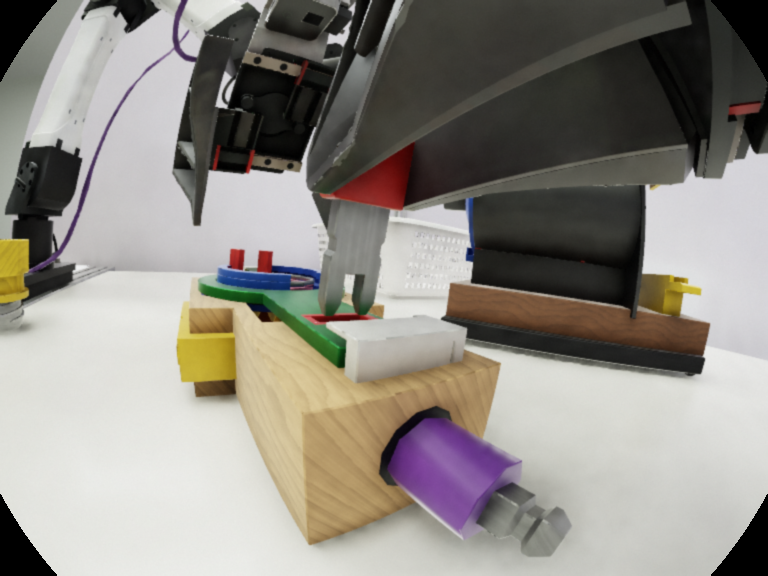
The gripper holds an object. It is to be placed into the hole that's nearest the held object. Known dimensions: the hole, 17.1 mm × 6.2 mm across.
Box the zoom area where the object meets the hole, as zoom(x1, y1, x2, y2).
zoom(210, 130, 450, 370)
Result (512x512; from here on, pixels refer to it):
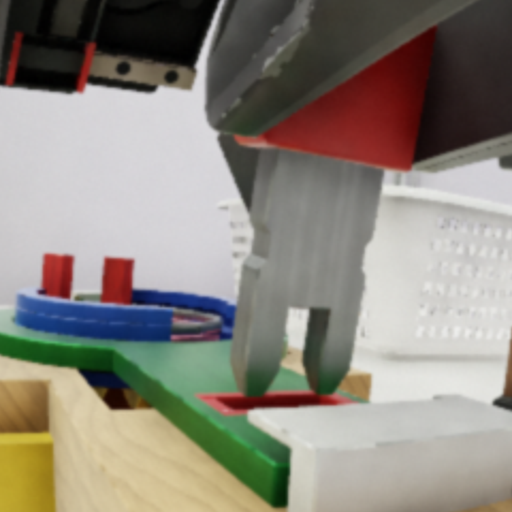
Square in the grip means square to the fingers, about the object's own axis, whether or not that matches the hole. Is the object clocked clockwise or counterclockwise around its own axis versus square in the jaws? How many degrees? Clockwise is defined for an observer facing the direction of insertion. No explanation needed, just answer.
0 degrees
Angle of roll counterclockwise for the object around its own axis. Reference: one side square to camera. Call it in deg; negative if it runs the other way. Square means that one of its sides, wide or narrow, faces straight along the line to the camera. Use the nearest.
30
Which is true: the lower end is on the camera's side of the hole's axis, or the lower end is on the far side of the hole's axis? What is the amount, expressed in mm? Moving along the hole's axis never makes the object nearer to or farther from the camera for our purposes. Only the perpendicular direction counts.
Camera's side, 6.5 mm
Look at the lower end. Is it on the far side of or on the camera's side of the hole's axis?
Camera's side
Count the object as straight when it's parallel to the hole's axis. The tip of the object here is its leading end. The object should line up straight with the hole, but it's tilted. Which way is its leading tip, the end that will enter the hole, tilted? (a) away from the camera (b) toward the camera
a
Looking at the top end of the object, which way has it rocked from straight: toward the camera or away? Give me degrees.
Toward the camera, 6°
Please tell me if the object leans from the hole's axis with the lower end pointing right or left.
Left
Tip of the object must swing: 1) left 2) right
2
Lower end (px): [287, 394]
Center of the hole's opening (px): [281, 401]
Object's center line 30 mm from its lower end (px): [322, 168]
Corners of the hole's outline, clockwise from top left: [216, 398], [321, 394], [344, 403], [235, 409]
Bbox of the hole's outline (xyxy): [216, 394, 344, 409]
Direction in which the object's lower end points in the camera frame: [-0.17, 0.96, 0.21]
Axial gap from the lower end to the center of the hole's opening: 2.5 mm
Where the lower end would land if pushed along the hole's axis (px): [285, 412]
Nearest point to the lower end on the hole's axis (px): [282, 384]
